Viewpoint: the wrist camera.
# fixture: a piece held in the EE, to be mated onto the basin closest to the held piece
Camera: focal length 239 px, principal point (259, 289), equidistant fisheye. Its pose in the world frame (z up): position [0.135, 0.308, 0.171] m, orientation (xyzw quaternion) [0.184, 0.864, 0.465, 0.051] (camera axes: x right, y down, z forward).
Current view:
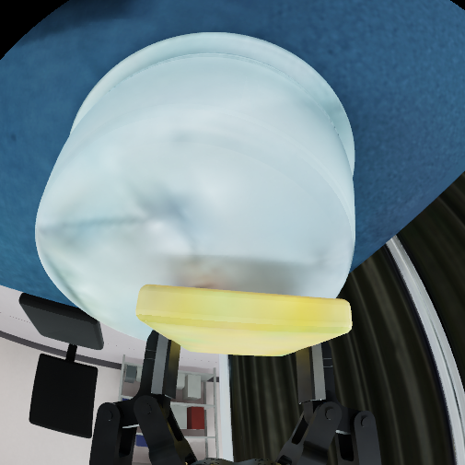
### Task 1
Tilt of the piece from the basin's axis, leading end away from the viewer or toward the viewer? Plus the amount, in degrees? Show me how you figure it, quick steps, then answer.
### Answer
Leading end at (241, 323)
10 mm back along its center line: (240, 343)
If it were straight, that would be at (241, 342)
The difference has a component of 2.0 px away from the viewer
At about 0.77 px/mm, that's 2.0 / 0.77 = 2.6 mm
Its rear end leans asin(2.6 / 10) = 15° that way, so its leading end points toward the viewer
=> 15° toward
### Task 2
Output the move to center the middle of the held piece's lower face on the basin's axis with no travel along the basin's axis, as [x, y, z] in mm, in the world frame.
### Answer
[25.1, -13.0, 0.0]
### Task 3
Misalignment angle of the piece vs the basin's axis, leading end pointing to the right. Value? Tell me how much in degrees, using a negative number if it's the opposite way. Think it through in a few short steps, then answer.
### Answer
Leading end at (241, 323)
10 mm back along its center line: (240, 343)
If it were straight, that would be at (241, 342)
The difference has a component of 1.1 px to the left
At about 2.0 px/mm, that's 1.1 / 2.0 = 0.6 mm
Its rear end leans asin(0.6 / 10) = 3° that way, so its leading end points to the right
=> 3
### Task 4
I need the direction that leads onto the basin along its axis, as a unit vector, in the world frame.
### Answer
[0.00, 0.00, -1.00]
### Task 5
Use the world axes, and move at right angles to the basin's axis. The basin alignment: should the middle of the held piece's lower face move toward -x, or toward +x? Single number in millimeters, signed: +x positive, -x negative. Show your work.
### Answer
Move to the right ≈ -28.1 mm, along [-0.85, 0.52, 0.00]
Move away from the viewer ≈ 2.1 mm, along [0.52, 0.85, 0.00]
x: -28.1 × -0.85 + 2.1 × 0.52 = 25.0 mm
=> 25.0
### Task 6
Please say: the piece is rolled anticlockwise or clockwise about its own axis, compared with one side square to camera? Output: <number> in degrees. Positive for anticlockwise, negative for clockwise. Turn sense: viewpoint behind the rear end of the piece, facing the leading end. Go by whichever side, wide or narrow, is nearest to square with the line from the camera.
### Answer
-3
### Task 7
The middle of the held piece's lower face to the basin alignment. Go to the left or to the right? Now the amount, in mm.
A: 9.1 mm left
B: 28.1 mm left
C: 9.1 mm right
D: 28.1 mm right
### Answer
B
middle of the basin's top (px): (188, 294)
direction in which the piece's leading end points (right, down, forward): [0.02, -0.94, 0.35]
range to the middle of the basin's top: 13.3 cm
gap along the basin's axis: 18.1 mm
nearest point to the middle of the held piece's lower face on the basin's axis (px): (186, 324)
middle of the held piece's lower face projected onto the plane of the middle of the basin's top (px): (239, 294)
